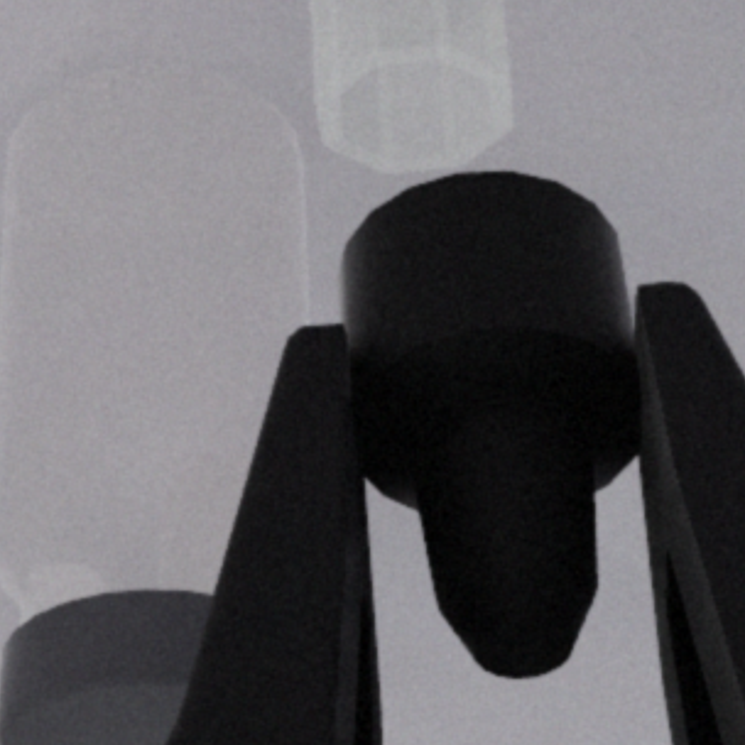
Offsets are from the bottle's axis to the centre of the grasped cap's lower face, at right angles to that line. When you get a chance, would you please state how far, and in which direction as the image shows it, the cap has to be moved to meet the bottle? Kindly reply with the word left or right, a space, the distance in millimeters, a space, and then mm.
left 3 mm
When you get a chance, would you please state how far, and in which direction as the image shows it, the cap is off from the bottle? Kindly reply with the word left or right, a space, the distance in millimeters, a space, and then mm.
right 3 mm
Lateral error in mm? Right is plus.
3 mm
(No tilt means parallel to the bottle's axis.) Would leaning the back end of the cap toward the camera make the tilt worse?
Yes
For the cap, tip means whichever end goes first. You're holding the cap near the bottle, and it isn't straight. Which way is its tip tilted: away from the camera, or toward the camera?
away
